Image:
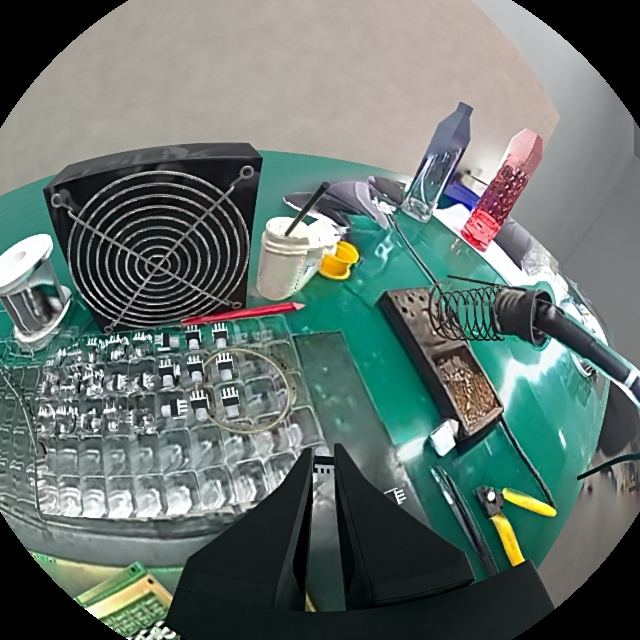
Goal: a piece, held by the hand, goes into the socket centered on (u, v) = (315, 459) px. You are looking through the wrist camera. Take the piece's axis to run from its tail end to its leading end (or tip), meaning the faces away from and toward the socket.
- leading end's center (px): [320, 468]
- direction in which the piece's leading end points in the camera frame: [-0.22, 0.82, 0.53]
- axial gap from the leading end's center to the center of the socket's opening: 2.63 cm
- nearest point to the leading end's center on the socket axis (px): [328, 451]
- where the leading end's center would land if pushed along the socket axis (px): [308, 474]
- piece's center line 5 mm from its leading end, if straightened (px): [323, 467]
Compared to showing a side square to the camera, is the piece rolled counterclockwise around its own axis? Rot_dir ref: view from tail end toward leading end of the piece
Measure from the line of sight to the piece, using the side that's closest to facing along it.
yes
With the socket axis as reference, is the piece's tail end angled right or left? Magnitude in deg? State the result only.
left, 1.4°
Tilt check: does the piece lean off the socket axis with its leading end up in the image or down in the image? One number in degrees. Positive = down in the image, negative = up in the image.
16.0
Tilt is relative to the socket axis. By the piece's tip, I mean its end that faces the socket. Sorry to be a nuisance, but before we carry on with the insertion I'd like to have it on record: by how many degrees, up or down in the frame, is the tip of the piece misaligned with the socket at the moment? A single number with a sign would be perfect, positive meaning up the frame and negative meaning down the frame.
-16.0°
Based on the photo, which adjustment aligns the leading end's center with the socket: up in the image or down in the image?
up
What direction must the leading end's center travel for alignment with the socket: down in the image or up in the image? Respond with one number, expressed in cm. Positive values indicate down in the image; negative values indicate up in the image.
-0.89
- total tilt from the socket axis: 16.1°
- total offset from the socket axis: 0.97 cm
